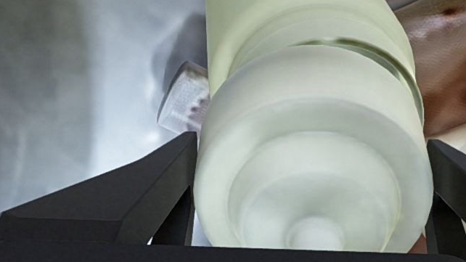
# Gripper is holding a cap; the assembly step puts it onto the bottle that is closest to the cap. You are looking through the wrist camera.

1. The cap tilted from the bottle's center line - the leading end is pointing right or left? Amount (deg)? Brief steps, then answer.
Leading end at (310, 144)
30 mm back along its center line: (313, 219)
If it were straight, that would be at (328, 213)
The difference has a component of 16.1 px left
At about 4.7 px/mm, that's 16.1 / 4.7 = 3.4 mm
Its rear end leans asin(3.4 / 30) = 7° that way, so its leading end points right
Final answer: right, 7 degrees
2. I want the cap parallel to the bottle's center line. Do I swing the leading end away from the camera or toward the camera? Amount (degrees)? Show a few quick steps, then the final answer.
If it were straight, the cap would be seen about 30° from end-on
It's seen about 32° from end-on
Its rear end leans 32 - 30 = 2° away from the camera, so its leading end points toward the camera
Final answer: away, 2 degrees
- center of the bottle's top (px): (327, 129)
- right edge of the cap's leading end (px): (420, 120)
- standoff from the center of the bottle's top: 5.2 mm
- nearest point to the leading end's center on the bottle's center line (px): (330, 139)
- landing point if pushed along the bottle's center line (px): (308, 134)
